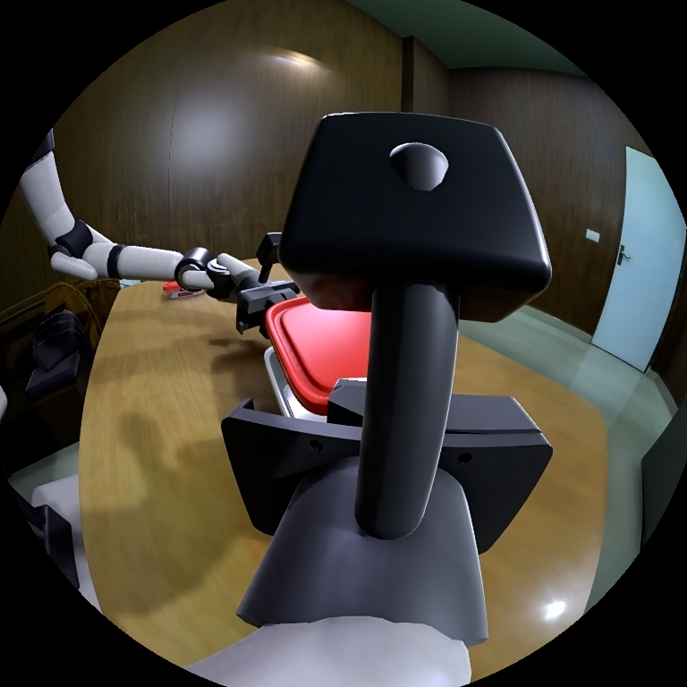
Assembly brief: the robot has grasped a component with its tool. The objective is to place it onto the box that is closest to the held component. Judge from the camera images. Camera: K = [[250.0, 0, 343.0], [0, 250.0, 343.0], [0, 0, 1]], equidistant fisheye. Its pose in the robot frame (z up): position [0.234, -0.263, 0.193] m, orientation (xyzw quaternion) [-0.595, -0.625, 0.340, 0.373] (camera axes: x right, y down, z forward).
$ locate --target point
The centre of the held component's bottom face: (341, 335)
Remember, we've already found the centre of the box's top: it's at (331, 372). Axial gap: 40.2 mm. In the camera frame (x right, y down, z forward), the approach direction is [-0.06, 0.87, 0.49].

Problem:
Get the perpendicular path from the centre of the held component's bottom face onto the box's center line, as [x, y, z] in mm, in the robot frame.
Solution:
[0.6, -7.0, 0.0]

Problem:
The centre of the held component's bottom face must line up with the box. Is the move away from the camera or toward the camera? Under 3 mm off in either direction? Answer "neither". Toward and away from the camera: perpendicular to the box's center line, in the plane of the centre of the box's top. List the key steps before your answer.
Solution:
Lower end at (341, 335), box at (331, 372)
Gap along the axis ≈ 40.2 mm
Pushed straight on, it lands at (339, 372)
Its miss has a component of 0.3 px away from the camera
Scale that way ≈ 0.6 px/mm
Offset = 0.3 / 0.6 = 0.5 mm
So: neither

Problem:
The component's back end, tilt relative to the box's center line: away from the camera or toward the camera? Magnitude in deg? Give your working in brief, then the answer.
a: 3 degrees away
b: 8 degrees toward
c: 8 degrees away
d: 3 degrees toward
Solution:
Lower end at (341, 335)
10 mm back along its center line: (341, 326)
If it were straight, that would be at (342, 325)
The difference has a component of 0.7 px toward the camera
At about 0.49 px/mm, that's 0.7 / 0.49 = 1.4 mm
Its back end leans asin(1.4 / 10) = 8° that way, so its lower end points away from the camera
So: b

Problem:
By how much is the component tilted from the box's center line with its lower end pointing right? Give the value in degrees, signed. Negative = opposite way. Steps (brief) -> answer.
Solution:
Lower end at (341, 335)
10 mm back along its center line: (341, 326)
If it were straight, that would be at (342, 325)
The difference has a component of 0.8 px left
At about 1.15 px/mm, that's 0.8 / 1.15 = 0.7 mm
Its back end leans asin(0.7 / 10) = 4° that way, so its lower end points right
So: 4

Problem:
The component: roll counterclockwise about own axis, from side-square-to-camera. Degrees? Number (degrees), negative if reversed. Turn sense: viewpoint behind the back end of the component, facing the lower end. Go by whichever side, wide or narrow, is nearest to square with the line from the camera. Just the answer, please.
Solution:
25

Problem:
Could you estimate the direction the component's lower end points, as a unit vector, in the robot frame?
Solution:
[-0.15, 0.06, -0.99]

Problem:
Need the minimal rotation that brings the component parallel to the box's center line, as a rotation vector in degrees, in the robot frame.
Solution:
[-4, -9, 0]
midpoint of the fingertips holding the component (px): (388, 385)
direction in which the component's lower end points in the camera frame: [0.01, 0.79, 0.61]
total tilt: 9 degrees
